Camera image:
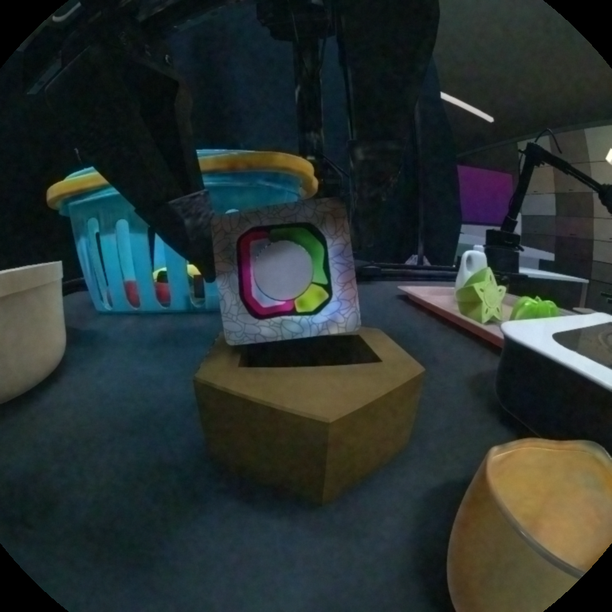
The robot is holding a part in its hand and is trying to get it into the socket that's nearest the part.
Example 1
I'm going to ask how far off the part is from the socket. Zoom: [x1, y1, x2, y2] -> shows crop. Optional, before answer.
[130, 140, 470, 480]
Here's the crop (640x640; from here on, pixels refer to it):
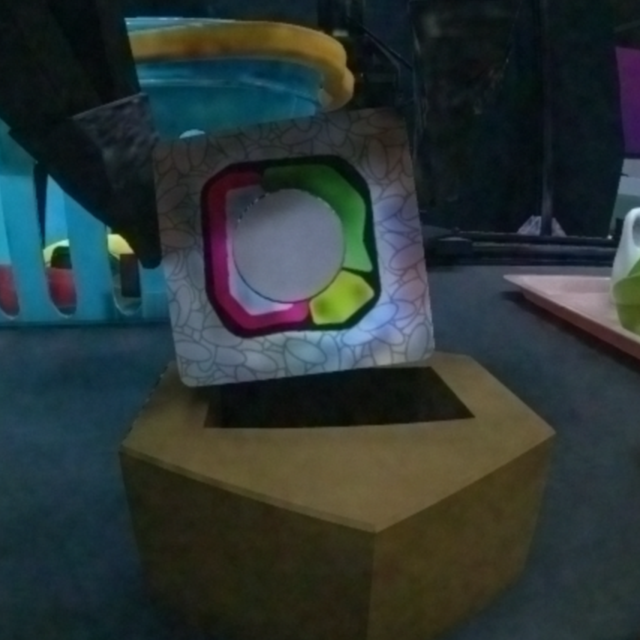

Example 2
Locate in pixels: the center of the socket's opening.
[334, 393]

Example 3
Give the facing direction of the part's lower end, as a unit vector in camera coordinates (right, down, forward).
[0.13, 0.99, 0.08]

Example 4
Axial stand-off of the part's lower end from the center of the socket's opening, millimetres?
4 mm

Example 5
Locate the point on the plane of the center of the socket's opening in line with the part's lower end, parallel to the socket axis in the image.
[310, 385]

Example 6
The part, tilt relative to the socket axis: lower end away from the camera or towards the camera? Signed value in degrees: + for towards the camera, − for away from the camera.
9

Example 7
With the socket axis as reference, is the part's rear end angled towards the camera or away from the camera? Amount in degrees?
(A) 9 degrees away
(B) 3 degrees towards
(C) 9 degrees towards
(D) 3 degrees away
A

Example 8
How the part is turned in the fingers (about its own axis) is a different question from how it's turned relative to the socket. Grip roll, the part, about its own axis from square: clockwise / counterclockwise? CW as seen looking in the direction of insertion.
counterclockwise

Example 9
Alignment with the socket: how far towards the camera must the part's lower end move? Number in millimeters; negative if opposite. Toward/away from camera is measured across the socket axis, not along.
3

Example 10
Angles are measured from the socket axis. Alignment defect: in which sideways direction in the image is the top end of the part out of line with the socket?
Left

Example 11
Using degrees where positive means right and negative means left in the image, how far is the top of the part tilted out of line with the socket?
-8°

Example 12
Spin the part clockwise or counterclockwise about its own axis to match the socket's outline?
counterclockwise
